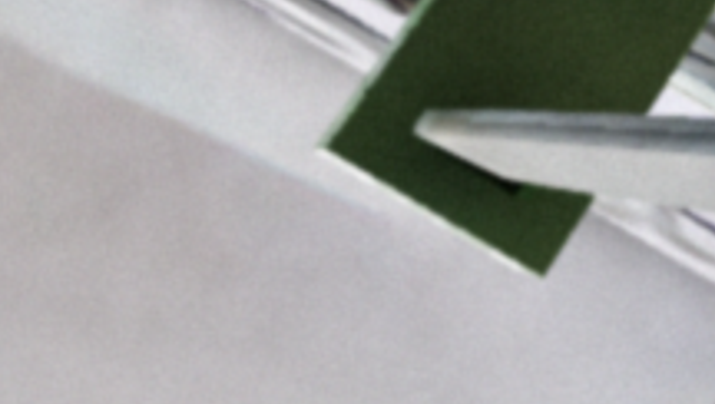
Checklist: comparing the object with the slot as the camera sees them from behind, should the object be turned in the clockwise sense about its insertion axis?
Yes
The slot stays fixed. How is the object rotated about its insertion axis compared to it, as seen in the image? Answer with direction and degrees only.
counterclockwise 5 degrees
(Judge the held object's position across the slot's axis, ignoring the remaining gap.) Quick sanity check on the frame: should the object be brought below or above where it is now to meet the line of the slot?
Below
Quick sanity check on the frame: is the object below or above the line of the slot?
Above
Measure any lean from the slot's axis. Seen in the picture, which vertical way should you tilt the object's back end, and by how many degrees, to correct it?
Up, 2°
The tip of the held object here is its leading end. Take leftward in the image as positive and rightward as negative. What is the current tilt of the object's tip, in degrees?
6°
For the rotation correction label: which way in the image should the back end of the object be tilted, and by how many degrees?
Left, 6°
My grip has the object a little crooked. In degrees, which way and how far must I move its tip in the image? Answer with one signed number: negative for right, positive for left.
-6°
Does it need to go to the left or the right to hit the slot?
right
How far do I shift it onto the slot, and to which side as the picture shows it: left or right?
4 mm to the right
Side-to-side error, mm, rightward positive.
-4 mm
